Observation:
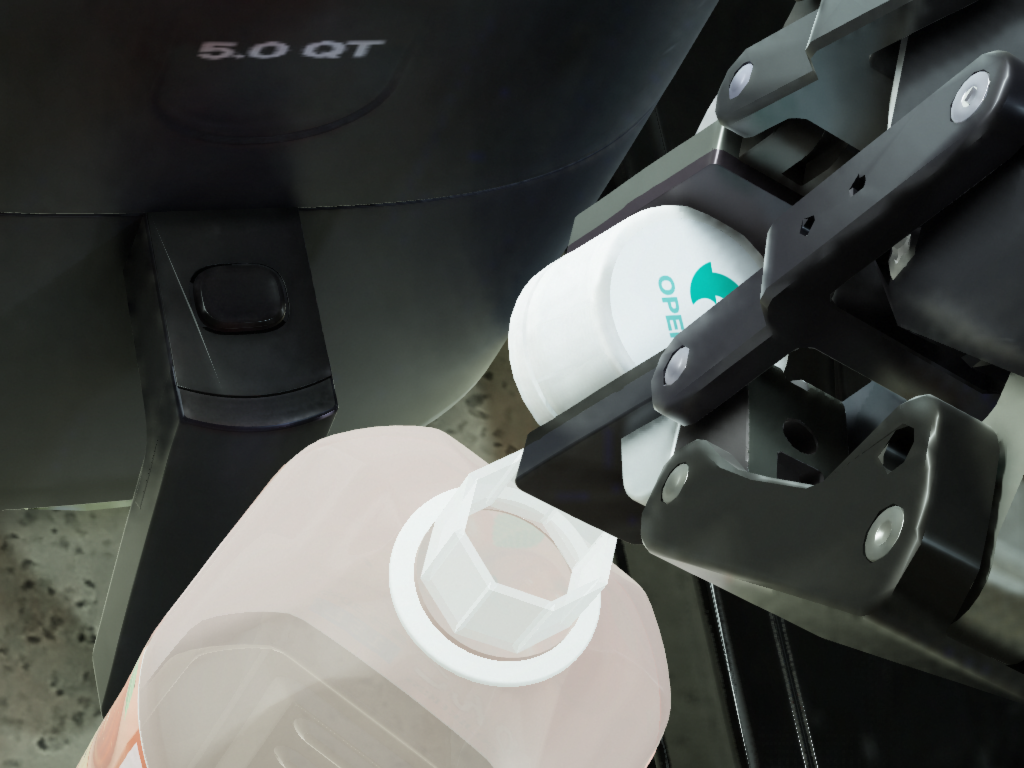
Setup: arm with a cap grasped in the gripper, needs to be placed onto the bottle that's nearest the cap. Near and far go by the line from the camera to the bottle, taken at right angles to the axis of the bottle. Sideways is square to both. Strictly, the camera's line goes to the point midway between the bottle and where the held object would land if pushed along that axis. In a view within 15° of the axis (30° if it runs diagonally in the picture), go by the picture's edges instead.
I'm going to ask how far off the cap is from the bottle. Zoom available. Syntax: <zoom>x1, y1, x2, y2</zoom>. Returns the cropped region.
<zoom>270, 60, 880, 670</zoom>
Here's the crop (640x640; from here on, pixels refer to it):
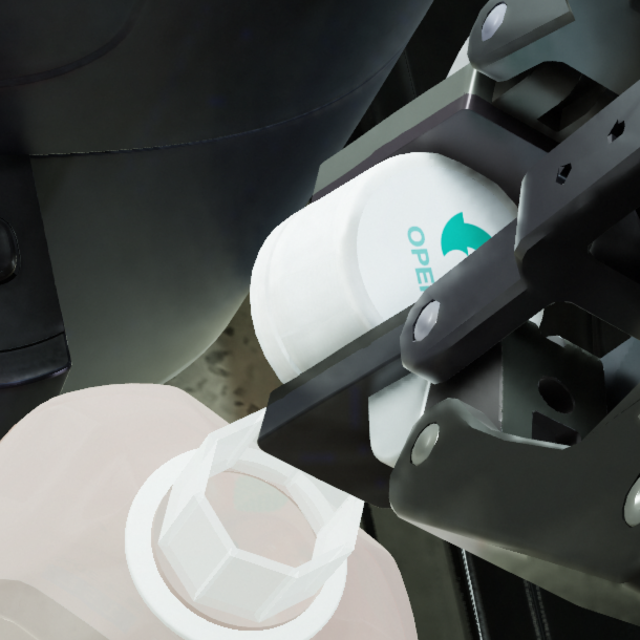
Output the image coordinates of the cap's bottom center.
(354, 317)
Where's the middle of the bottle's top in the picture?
(281, 491)
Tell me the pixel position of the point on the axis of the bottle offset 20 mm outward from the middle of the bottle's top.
(329, 432)
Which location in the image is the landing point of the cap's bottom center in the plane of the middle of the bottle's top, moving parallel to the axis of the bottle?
(270, 426)
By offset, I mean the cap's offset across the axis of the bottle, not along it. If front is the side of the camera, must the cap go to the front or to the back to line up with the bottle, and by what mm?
To the front, 7 mm.
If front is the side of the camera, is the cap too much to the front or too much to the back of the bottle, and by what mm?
Too much to the back, 7 mm.
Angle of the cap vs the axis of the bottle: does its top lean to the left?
No
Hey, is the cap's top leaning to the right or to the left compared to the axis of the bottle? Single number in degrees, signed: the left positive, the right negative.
-11.9
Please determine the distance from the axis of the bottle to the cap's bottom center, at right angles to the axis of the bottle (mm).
10 mm
